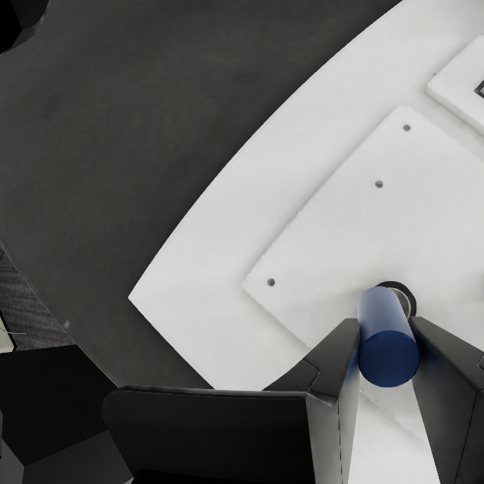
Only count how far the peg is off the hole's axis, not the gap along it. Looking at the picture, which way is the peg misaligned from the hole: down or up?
Up
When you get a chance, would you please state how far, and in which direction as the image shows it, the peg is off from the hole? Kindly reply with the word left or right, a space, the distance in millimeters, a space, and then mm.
left 4.7 mm
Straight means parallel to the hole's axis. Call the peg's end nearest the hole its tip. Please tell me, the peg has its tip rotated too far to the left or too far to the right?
Too far to the left.
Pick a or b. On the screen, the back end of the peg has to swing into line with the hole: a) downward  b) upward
b
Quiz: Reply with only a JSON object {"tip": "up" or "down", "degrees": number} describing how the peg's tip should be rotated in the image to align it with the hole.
{"tip": "down", "degrees": 16}
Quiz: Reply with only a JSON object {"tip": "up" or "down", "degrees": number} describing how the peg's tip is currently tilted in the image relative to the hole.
{"tip": "up", "degrees": 16}
